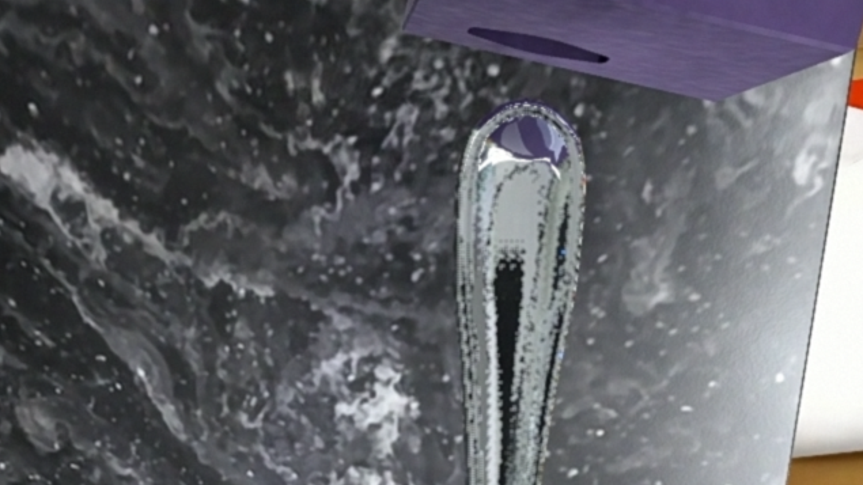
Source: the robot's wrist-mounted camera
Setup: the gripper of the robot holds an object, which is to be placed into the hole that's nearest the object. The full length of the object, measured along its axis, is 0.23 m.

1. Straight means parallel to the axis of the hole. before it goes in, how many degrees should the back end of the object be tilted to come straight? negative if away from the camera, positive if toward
-4°

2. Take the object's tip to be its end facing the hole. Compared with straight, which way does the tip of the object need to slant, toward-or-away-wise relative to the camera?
Toward the camera

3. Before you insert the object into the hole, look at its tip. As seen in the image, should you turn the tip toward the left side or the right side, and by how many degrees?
The right side, 11 degrees

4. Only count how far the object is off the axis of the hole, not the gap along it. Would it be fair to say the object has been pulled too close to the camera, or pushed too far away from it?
pulled

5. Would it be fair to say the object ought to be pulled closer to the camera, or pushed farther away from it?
pushed
